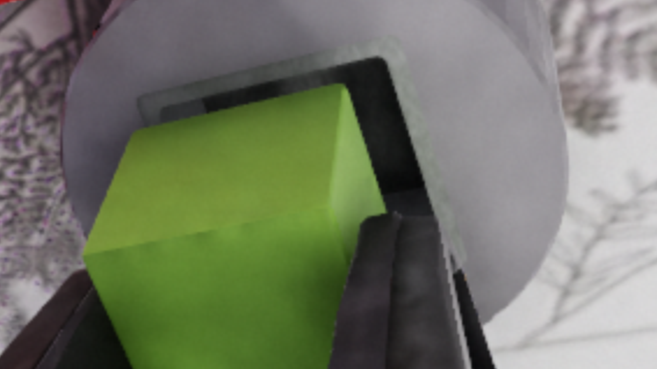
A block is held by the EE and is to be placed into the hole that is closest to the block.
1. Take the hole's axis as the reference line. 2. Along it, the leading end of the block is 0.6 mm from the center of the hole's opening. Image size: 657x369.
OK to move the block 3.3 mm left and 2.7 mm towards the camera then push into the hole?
No. That move goes the wrong way. Shift the block 3.3 mm right and 2.7 mm towards the camera. Then guide it straight in.

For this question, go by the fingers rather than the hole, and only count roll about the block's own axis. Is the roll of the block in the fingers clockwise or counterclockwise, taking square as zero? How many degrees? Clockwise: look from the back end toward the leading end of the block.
Counterclockwise, 1 degree

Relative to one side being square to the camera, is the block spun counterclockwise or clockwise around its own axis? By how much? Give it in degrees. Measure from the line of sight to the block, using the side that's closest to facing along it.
Counterclockwise, 27 degrees

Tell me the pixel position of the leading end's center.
(269, 196)

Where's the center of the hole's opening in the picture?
(302, 181)

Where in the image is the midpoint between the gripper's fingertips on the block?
(227, 235)

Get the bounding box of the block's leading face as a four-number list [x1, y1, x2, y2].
[130, 77, 404, 300]

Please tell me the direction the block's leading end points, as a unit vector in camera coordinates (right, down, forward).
[0.19, -0.51, 0.84]

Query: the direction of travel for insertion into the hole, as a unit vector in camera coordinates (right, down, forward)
[0.21, -0.52, 0.83]

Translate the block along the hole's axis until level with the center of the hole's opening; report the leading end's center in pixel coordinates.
(269, 194)
